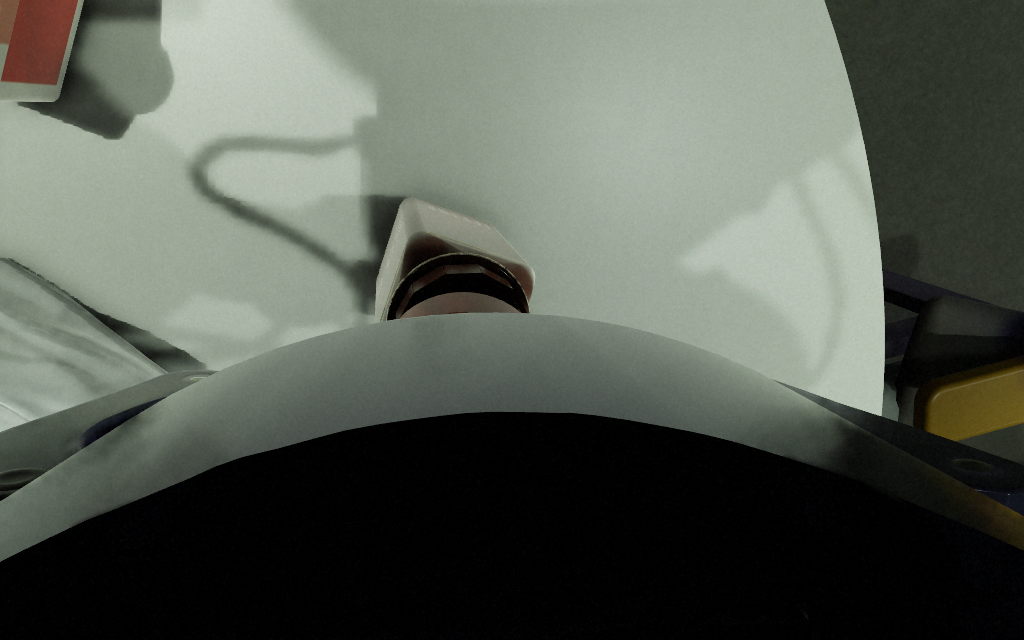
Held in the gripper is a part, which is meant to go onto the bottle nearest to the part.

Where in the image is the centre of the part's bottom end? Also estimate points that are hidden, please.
(463, 370)
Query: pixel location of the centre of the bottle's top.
(464, 338)
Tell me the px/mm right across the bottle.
3.6
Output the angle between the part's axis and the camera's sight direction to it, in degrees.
26°
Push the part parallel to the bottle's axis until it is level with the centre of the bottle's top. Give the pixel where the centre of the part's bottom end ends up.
(458, 356)
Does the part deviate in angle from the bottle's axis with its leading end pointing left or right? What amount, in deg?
Right, 7°
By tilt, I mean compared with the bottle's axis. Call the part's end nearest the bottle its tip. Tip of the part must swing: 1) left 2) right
1
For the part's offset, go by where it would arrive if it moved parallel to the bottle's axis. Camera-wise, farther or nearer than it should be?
Farther
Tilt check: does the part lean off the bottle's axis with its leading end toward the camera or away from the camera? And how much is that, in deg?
Toward, 1°
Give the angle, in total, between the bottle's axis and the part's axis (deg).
7°
